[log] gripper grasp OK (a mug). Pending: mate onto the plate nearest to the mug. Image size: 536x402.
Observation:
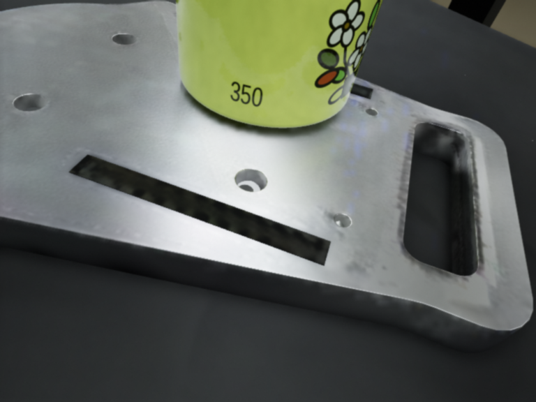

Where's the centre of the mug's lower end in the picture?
(265, 79)
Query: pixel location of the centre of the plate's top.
(211, 109)
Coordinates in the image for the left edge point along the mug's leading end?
(181, 68)
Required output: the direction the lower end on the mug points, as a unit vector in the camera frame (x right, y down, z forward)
[-0.14, 0.67, 0.73]
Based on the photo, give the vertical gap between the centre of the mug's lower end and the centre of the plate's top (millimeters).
5.8
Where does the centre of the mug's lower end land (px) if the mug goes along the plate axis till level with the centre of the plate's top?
(263, 90)
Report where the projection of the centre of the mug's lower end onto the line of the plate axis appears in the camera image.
(211, 98)
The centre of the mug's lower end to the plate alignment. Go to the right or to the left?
Left
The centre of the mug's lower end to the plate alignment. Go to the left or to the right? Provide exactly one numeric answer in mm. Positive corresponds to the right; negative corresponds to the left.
-24.5
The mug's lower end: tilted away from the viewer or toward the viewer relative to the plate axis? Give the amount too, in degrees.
2 degrees toward
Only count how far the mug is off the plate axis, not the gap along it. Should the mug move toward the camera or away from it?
toward
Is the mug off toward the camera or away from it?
away
